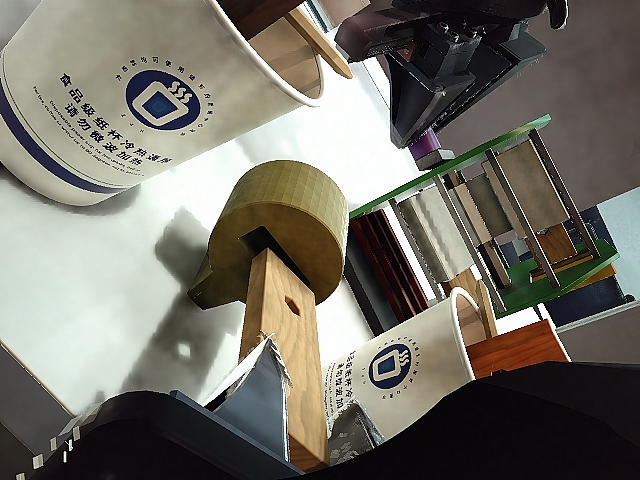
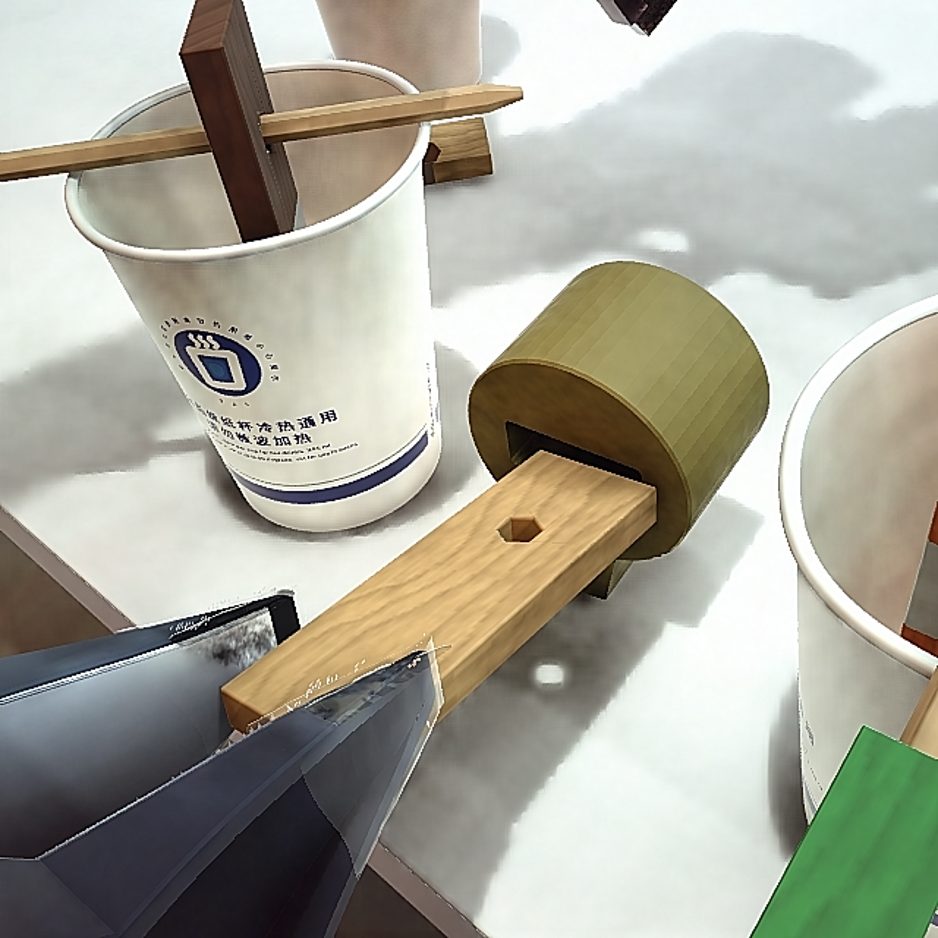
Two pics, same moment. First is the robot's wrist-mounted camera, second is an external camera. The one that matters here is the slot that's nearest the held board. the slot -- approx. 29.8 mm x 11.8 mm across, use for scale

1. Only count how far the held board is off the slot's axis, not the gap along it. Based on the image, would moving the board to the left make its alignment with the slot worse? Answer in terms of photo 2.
No
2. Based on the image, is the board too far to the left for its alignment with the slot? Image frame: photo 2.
No
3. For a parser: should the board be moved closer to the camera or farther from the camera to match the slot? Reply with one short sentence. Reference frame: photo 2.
It should be moved farther from the camera.
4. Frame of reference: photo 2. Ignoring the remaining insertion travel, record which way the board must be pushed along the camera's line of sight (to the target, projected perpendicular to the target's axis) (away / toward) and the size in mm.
Away, 2.7 mm
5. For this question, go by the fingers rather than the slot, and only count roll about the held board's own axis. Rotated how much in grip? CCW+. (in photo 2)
-7°
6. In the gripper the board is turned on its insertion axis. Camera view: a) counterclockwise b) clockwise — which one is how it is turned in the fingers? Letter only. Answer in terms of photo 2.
b
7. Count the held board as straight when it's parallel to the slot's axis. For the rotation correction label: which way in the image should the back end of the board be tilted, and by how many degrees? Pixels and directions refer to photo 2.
Right, 9°
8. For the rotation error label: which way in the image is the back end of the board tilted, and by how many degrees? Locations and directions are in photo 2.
Left, 9°
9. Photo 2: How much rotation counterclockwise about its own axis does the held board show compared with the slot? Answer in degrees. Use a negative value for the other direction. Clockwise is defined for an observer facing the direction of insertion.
6
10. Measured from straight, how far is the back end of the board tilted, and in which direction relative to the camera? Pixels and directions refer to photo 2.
10°, toward the camera
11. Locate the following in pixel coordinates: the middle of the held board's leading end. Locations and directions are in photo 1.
(283, 277)
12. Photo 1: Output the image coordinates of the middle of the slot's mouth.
(275, 262)
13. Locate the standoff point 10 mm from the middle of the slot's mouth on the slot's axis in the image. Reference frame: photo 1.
(270, 279)
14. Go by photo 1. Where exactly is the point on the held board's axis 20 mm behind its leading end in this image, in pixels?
(283, 306)
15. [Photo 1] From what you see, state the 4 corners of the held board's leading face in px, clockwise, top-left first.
(251, 259), (267, 246), (315, 294), (298, 306)
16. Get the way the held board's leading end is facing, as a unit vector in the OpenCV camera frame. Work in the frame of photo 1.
[-0.06, -0.41, 0.91]
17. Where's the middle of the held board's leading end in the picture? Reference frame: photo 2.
(597, 484)
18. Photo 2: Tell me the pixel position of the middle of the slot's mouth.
(572, 466)
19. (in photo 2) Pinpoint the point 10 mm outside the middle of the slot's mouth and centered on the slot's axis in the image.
(544, 500)
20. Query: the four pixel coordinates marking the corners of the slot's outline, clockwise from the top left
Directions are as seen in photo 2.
(504, 419), (641, 471), (642, 515), (511, 462)
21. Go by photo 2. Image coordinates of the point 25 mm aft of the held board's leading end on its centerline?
(517, 550)
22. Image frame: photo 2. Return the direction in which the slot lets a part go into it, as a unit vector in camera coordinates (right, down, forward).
[0.57, -0.64, 0.52]
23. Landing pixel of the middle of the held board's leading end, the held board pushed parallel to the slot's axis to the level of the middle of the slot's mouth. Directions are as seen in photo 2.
(601, 479)
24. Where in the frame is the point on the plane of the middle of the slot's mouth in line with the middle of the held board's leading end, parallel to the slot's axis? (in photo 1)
(284, 274)
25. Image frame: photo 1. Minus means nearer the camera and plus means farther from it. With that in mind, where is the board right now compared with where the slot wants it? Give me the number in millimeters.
+4.4 mm
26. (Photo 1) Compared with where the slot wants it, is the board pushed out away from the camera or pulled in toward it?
Pushed out
